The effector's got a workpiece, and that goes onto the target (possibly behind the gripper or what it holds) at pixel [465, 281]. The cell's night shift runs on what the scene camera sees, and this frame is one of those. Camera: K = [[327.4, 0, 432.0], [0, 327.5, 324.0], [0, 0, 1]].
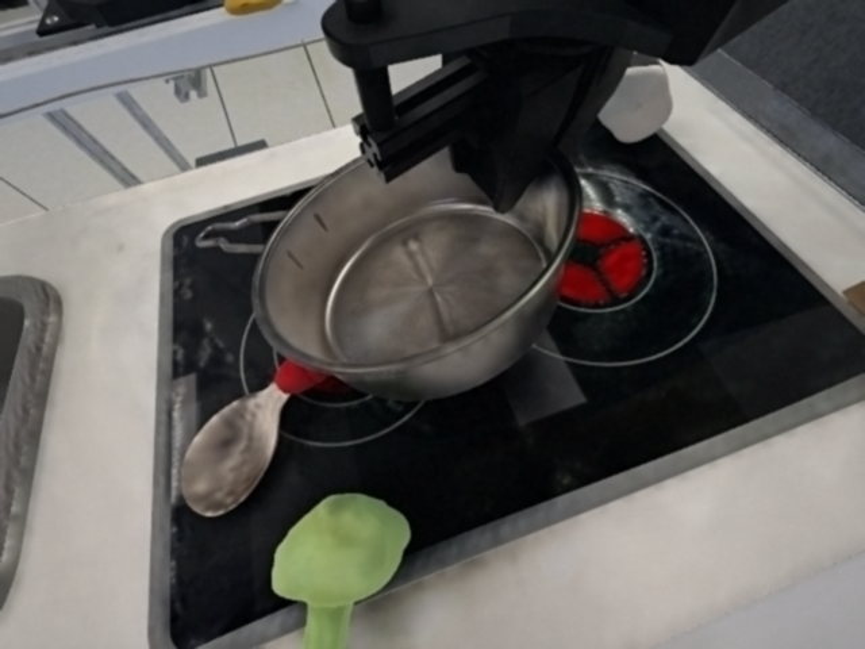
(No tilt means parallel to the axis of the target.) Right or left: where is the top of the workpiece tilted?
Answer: left
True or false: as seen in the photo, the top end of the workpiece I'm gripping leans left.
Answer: True
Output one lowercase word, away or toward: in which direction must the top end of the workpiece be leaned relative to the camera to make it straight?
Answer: toward
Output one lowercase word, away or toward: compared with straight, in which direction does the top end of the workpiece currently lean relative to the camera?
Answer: away
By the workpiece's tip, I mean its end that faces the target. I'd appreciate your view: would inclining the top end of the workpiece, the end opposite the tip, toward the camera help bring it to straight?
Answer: Yes
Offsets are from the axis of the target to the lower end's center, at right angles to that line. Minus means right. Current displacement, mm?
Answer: 14 mm
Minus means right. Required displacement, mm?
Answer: -14 mm
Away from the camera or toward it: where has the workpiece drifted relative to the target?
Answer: Toward it
